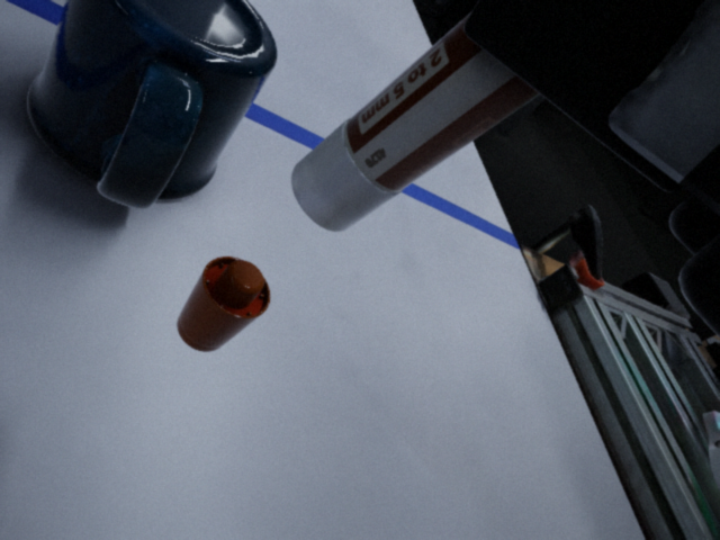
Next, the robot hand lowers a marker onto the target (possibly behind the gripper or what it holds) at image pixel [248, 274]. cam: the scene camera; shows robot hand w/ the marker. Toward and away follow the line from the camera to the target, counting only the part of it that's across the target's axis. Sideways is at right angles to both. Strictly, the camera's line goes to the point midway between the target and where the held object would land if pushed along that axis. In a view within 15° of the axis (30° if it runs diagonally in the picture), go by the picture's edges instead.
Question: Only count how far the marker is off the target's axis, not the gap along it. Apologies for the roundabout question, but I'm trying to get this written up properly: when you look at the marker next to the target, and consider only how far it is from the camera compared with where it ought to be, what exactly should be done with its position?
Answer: Move it closer to the camera
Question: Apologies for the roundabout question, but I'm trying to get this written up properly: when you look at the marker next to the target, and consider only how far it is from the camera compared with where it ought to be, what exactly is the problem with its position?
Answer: It's too far from the camera
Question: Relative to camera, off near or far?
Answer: Far
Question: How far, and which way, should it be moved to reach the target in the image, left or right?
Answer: 1.6 mm left
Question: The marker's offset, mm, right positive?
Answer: 1.6 mm
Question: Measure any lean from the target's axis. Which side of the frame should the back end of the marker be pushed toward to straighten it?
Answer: Left
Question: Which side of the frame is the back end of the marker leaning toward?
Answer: Right
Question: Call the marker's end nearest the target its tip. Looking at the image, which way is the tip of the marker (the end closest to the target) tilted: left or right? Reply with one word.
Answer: left
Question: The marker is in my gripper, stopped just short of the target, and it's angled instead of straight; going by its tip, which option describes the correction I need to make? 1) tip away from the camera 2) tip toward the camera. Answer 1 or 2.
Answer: 2
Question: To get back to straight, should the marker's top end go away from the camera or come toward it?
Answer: Away
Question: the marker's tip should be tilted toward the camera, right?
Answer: yes
